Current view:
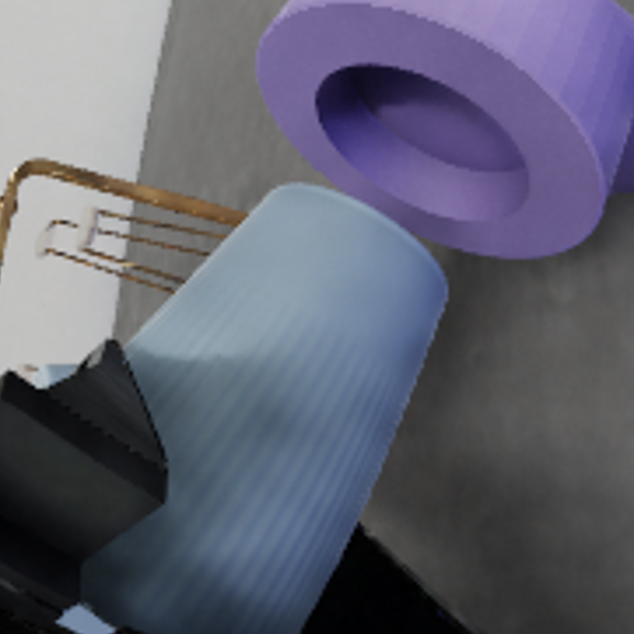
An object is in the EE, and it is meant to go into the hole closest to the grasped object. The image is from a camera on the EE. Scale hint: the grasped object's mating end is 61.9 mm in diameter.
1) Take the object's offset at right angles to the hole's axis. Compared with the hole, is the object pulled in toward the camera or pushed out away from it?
Pushed out
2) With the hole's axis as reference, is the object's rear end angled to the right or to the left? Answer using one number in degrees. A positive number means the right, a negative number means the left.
-1
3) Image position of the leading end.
(356, 249)
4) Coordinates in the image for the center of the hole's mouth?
(418, 150)
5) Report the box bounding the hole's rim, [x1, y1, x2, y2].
[315, 64, 529, 221]
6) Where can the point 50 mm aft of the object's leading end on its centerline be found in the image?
(259, 402)
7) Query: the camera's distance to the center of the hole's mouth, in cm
17.6 cm
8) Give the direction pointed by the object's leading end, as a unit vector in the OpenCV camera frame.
[0.53, -0.75, 0.39]
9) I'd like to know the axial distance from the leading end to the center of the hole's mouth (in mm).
25 mm
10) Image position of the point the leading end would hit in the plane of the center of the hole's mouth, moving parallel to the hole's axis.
(396, 178)
